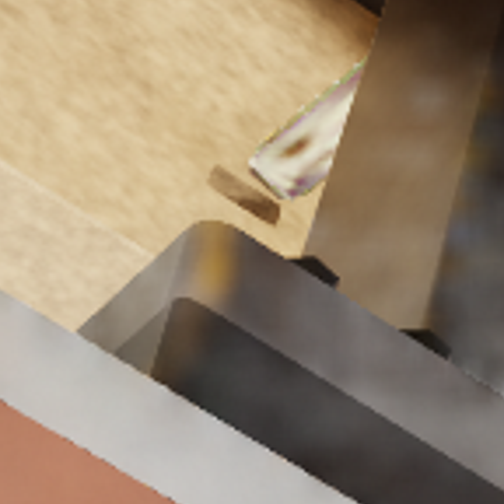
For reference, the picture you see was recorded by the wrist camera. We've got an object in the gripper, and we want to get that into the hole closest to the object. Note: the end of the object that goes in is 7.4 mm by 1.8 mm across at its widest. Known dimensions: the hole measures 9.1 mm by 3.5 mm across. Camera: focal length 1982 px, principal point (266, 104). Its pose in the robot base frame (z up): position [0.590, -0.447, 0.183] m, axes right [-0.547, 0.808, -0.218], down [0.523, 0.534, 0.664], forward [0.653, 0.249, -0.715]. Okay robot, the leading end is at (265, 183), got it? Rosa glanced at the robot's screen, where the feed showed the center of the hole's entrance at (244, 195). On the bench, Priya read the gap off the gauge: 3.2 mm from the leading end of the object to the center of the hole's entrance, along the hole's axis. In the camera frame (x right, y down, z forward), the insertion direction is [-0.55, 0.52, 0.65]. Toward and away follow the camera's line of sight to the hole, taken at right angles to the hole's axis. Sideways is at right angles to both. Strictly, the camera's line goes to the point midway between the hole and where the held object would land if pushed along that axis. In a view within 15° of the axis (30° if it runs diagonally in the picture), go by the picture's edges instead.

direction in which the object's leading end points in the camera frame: [-0.53, 0.46, 0.71]
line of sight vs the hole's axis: 47°
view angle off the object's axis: 43°
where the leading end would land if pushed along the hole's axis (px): (249, 198)
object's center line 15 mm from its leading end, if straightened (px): (346, 110)
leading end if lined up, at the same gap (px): (261, 180)
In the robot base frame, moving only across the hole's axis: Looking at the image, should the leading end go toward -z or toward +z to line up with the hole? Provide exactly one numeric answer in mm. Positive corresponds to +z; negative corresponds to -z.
0.0
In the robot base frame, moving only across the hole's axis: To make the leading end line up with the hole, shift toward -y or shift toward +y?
-y
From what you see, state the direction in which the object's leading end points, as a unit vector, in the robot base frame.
[1.00, 0.00, -0.08]
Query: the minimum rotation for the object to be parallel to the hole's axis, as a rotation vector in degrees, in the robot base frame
[0, -5, 0]
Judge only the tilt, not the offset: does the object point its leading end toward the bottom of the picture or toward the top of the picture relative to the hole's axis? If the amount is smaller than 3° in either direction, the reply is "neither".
neither
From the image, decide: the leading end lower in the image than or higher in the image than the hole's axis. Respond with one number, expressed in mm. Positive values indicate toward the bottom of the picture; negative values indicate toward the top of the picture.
+0.6
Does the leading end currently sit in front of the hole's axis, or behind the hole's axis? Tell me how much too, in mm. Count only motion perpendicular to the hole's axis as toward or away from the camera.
behind, 0.2 mm
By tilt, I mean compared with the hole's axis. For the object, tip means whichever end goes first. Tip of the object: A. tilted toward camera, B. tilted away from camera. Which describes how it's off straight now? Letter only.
B
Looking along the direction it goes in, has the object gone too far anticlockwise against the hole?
No
